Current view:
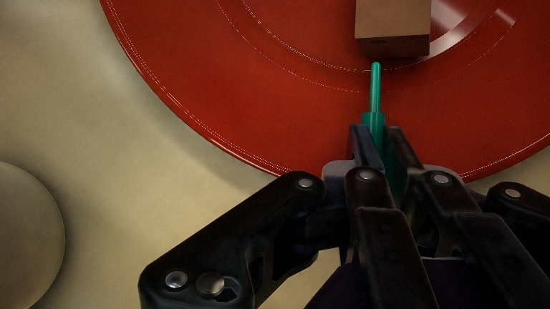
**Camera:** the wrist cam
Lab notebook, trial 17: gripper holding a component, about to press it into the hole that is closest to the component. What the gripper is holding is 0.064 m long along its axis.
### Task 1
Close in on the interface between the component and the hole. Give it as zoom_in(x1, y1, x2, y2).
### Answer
zoom_in(310, 20, 430, 140)
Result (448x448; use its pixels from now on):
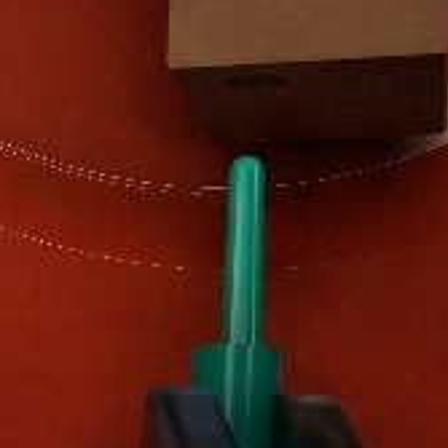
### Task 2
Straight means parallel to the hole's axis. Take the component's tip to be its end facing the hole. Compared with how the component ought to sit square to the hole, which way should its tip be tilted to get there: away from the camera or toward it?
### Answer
Toward it
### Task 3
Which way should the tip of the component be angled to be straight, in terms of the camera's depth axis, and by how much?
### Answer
Toward the camera, 6°
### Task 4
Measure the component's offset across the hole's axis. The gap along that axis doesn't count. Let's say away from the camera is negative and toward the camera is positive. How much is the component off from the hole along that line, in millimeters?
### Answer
+2 mm
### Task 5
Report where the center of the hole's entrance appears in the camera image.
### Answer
(255, 81)
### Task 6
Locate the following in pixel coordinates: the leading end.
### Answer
(247, 158)
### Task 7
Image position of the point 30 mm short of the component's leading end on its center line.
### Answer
(239, 425)
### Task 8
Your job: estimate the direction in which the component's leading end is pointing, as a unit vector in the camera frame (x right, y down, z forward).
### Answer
[0.05, -0.99, 0.11]
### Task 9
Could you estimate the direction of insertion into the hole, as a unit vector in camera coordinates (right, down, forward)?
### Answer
[0.04, -1.00, 0.01]
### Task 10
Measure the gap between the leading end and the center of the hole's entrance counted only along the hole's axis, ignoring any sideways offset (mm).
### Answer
9 mm
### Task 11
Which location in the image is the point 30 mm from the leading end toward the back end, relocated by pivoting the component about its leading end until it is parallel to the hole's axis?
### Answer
(236, 428)
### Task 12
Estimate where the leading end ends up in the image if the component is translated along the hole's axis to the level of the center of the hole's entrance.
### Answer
(250, 75)
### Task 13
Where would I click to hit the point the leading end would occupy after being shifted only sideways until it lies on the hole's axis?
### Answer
(251, 162)
